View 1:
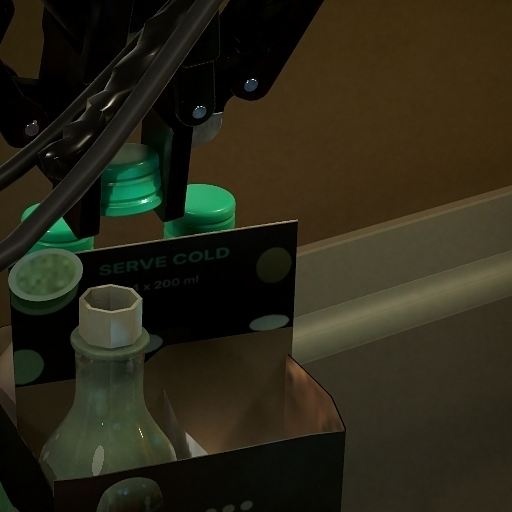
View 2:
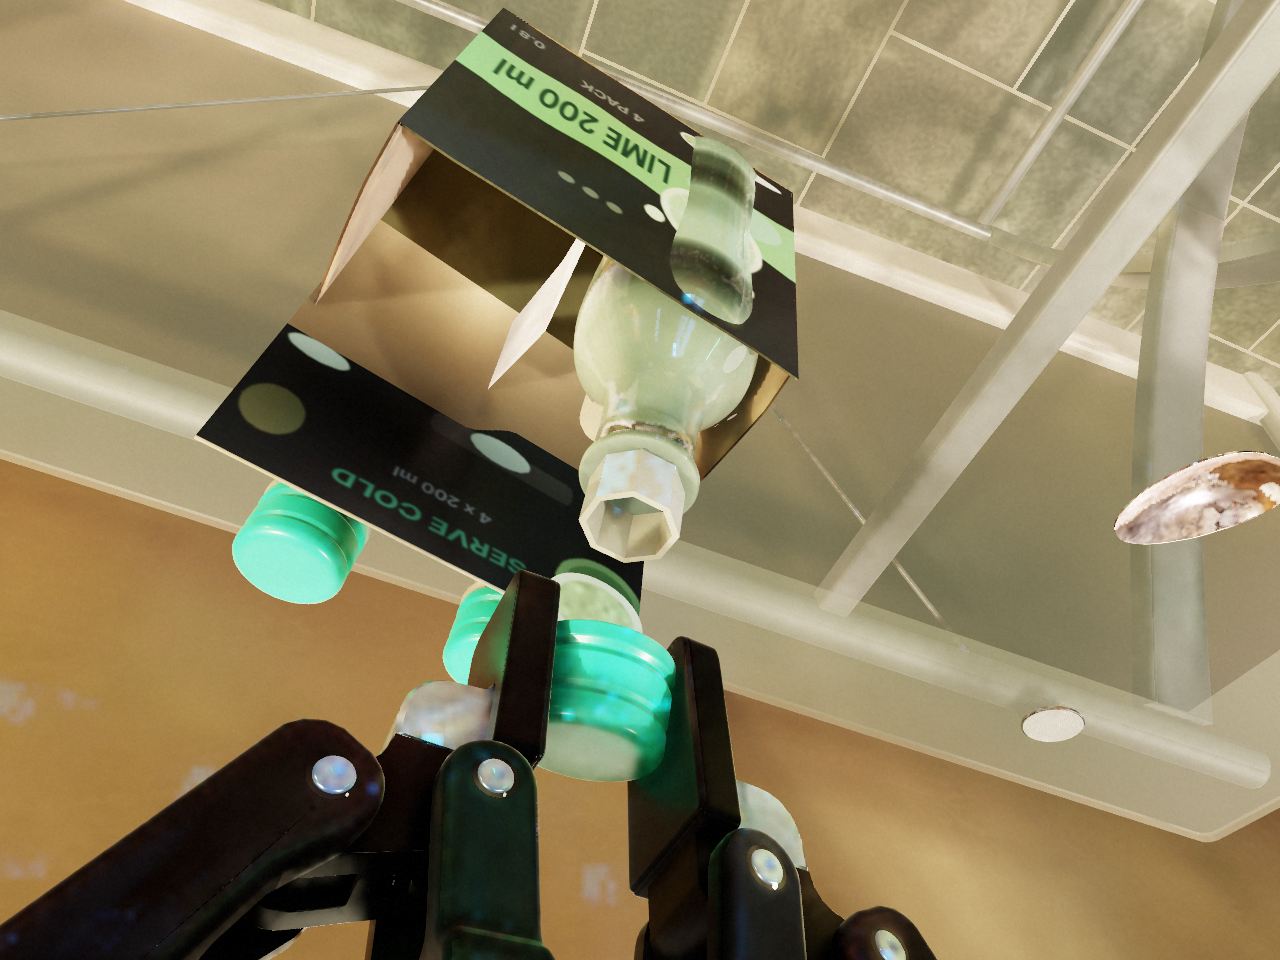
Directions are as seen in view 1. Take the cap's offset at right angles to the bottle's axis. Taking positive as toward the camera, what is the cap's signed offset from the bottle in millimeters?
+3.0 mm
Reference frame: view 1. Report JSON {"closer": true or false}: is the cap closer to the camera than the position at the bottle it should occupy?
{"closer": true}
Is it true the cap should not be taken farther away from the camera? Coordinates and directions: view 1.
No
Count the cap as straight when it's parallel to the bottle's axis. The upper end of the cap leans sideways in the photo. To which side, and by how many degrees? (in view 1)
Left, 6°
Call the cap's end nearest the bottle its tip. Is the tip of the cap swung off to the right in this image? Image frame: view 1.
Yes.
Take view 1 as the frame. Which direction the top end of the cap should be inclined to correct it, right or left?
It should be inclined to the right.
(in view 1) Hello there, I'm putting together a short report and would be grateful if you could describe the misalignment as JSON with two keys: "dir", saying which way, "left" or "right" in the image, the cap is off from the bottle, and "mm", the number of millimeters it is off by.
{"dir": "right", "mm": 3.4}
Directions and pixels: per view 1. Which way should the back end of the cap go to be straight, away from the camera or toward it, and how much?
Toward the camera, 6 degrees.
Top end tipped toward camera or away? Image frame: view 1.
away
